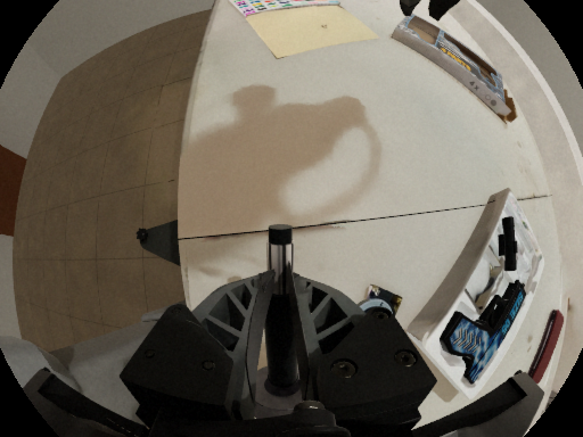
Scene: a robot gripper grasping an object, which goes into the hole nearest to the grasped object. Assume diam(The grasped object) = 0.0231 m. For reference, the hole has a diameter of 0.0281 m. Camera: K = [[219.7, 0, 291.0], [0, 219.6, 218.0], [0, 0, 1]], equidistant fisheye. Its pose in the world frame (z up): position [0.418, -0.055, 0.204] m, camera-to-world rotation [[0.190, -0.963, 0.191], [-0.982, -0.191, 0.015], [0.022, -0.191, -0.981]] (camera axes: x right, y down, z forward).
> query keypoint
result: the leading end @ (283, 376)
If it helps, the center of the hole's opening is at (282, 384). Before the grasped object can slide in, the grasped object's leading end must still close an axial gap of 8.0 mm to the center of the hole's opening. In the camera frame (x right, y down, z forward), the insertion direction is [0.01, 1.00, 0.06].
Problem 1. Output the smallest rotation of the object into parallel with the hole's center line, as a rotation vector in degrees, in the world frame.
[-2, 7, 1]

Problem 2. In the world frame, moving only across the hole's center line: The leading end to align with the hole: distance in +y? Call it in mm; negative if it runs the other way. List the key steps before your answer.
Move right ≈ -0.7 mm, along [0.22, -0.98, -0.04]
Move away from the camera ≈ -0.8 mm, along [0.23, 0.09, -0.97]
y: -0.7 × -0.98 + -0.8 × 0.09 = 0.6 mm
Answer: +0.6

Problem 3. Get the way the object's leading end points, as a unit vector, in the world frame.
[-0.91, -0.18, -0.37]

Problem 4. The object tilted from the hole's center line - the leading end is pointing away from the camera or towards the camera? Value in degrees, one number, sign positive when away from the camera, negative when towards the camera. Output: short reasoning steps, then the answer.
Leading end at (283, 376)
50 mm back along its center line: (281, 329)
If it were straight, that would be at (280, 324)
The difference has a component of 4.9 px towards the camera
At about 0.78 px/mm, that's 4.9 / 0.78 = 6.3 mm
Its tail end leans asin(6.3 / 50) = 7° that way, so its leading end points away from the camera
Answer: +7

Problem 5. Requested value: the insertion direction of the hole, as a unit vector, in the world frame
[-0.95, -0.20, -0.25]

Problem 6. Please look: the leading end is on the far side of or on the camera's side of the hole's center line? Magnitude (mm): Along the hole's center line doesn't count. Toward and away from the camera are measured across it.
0.8 mm to the far side

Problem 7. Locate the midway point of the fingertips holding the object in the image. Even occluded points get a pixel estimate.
(280, 267)

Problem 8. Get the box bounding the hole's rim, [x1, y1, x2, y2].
[264, 372, 300, 396]

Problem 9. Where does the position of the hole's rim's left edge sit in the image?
(264, 384)

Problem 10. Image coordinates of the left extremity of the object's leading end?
(267, 377)

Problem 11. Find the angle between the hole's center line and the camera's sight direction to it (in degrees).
44

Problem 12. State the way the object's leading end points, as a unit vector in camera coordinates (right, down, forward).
[0.00, 0.98, 0.18]

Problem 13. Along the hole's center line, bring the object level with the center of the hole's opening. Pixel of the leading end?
(283, 383)
